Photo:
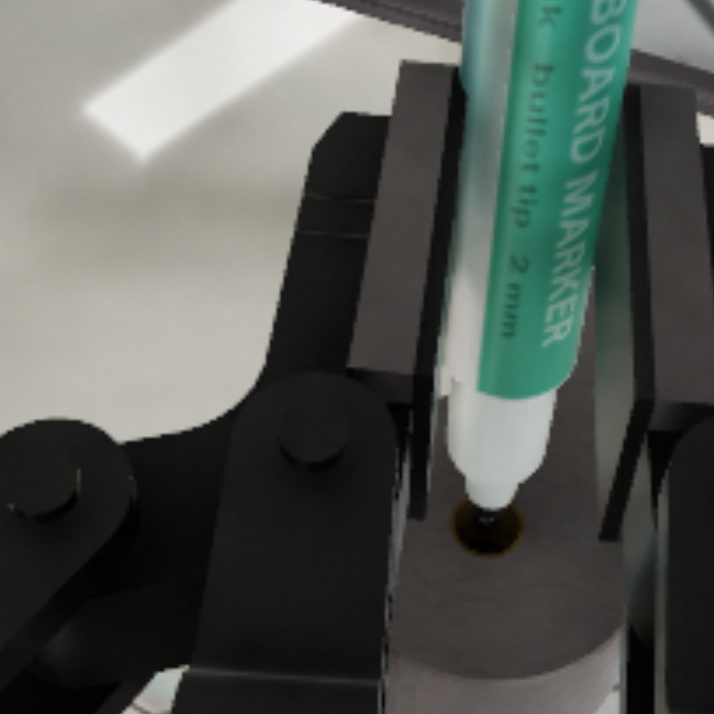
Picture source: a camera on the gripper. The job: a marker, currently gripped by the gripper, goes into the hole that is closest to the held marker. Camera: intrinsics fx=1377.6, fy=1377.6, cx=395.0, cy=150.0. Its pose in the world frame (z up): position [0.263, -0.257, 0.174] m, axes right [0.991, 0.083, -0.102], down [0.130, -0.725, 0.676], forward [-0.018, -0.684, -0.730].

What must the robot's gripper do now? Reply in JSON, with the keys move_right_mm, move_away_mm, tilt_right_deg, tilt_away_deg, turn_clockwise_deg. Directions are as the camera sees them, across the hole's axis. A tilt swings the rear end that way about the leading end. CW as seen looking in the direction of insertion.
{"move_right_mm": 0.1, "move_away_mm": 0.5, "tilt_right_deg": 0, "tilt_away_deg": 0, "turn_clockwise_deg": 0}
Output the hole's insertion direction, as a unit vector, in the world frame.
[0.05, -1.00, 0.00]
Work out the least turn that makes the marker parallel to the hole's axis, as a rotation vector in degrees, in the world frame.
[0, 0, 0]
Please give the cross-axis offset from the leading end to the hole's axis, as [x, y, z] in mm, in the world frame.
[0.2, 0.0, -0.5]
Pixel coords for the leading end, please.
[486, 518]
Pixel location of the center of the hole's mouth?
[486, 524]
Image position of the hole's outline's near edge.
[482, 553]
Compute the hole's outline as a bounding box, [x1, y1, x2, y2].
[453, 495, 520, 554]
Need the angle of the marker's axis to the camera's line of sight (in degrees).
32.6°
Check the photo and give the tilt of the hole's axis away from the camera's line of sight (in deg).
32.2°
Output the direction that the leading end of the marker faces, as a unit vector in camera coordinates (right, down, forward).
[-0.02, 0.73, 0.68]
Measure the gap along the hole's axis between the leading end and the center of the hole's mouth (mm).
2.3 mm
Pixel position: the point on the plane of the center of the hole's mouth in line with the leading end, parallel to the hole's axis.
[485, 527]
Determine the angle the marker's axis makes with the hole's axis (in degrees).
0.3°
